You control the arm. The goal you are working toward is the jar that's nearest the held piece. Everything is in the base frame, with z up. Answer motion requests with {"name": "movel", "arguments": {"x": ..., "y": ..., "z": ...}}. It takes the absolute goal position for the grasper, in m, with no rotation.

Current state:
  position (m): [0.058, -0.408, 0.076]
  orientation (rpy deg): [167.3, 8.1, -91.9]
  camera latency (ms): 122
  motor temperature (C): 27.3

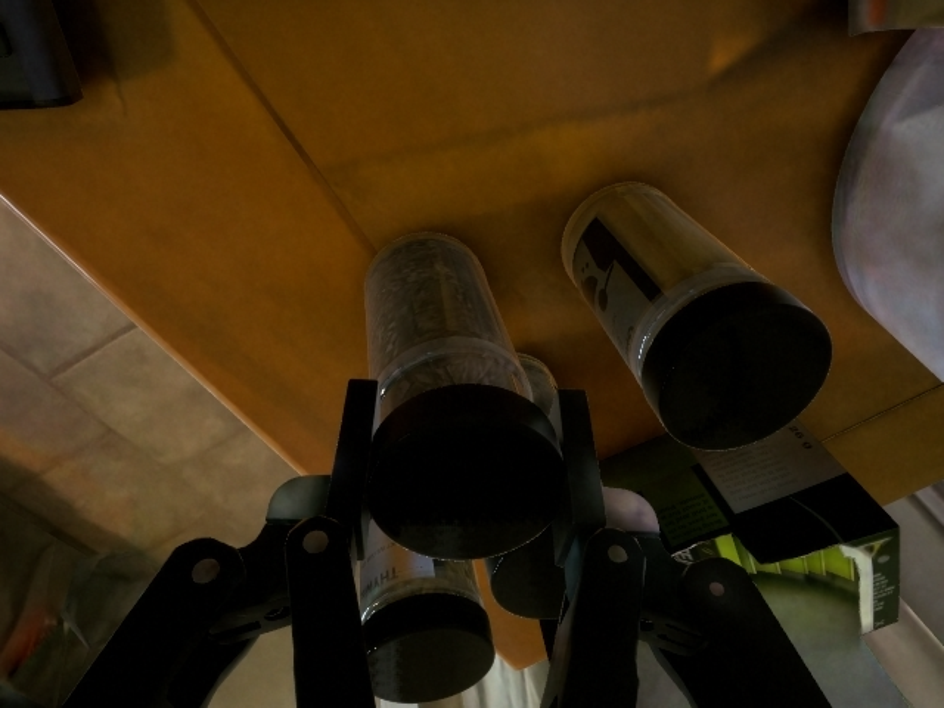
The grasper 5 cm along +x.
{"name": "movel", "arguments": {"x": 0.108, "y": -0.408, "z": 0.076}}

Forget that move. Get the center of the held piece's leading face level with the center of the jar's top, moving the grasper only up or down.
{"name": "movel", "arguments": {"x": 0.058, "y": -0.408, "z": 0.058}}
